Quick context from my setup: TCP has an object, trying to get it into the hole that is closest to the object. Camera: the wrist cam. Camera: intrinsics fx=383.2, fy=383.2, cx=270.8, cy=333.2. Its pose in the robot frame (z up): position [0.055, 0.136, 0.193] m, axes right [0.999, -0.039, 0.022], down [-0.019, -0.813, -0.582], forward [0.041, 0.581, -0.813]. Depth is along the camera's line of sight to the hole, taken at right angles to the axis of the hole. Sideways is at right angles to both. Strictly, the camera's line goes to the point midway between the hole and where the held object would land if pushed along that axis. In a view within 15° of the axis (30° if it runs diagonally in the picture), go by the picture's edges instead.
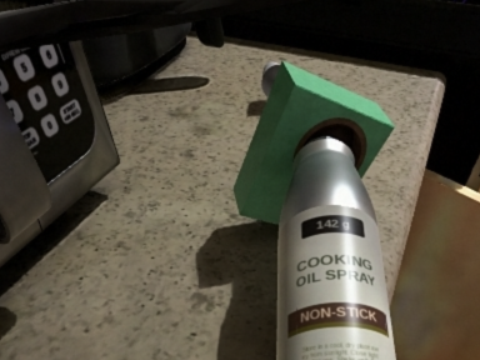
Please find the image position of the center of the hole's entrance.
(329, 157)
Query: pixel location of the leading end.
(322, 154)
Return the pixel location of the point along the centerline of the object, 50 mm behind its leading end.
(326, 217)
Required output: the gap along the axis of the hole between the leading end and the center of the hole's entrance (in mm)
4.2 mm
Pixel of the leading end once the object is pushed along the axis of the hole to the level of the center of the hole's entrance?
(320, 150)
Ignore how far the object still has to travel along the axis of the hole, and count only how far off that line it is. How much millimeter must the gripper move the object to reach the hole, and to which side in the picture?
2.9 mm to the right
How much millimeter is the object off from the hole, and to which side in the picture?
2.9 mm to the left
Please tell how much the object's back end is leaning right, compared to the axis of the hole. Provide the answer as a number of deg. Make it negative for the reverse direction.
-15
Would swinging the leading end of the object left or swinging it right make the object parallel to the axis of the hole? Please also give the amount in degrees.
Left, 15°
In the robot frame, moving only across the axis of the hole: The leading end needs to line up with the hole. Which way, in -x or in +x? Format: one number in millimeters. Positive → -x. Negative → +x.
-6.6
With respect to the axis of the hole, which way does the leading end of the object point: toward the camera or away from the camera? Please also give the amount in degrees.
Toward, 2°
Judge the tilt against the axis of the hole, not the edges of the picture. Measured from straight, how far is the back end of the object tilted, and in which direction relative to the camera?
2°, away from the camera
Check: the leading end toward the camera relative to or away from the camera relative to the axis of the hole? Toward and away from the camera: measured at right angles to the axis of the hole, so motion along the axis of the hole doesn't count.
Toward
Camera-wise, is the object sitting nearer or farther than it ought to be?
nearer
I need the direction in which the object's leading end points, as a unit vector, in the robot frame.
[0.05, 0.99, 0.16]
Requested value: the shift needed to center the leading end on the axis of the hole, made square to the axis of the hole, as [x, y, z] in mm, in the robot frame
[6.6, 1.1, -5.0]
